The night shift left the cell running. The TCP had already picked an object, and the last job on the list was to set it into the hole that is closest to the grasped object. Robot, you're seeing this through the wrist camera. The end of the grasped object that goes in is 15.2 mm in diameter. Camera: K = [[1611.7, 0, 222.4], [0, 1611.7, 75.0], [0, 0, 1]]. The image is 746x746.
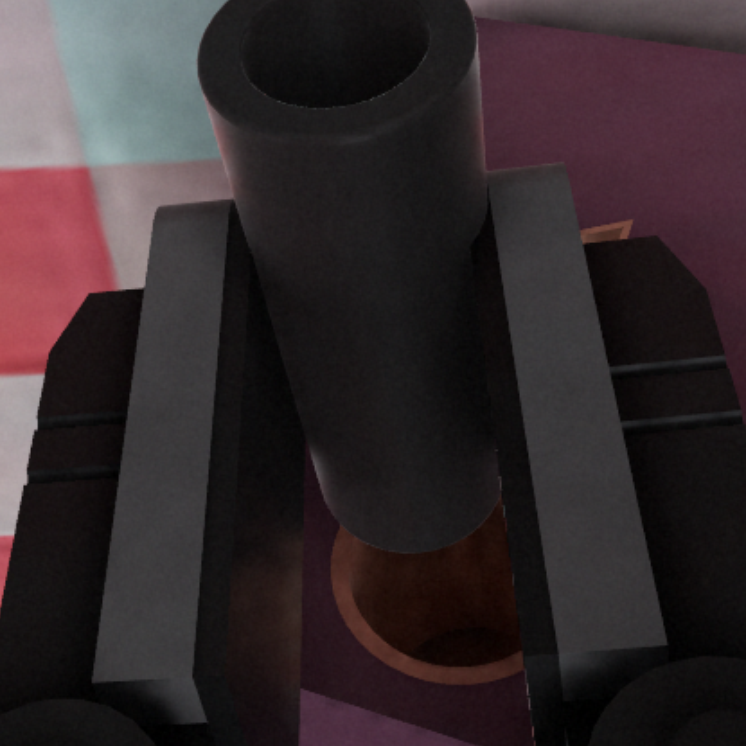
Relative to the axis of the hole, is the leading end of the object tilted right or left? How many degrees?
right, 0.7 degrees
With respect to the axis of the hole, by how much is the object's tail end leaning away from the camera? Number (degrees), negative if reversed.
-0.5
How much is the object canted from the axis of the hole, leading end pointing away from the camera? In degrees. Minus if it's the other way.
0.5
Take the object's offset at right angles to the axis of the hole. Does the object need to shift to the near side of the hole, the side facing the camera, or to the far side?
near
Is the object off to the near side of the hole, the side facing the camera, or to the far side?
far
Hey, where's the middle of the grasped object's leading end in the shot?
(412, 476)
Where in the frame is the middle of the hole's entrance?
(457, 563)
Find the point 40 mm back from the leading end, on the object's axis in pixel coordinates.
(344, 97)
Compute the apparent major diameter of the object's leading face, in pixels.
185 px
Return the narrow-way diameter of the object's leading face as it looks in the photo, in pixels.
158 px
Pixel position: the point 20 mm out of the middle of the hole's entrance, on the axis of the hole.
(437, 414)
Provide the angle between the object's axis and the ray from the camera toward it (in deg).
33.5 degrees
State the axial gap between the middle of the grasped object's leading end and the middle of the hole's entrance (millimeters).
12 mm
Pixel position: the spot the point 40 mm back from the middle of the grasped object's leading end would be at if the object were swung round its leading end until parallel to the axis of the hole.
(352, 91)
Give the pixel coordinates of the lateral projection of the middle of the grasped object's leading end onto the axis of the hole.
(446, 480)
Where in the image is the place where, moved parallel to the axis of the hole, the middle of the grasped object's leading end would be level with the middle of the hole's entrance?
(425, 559)
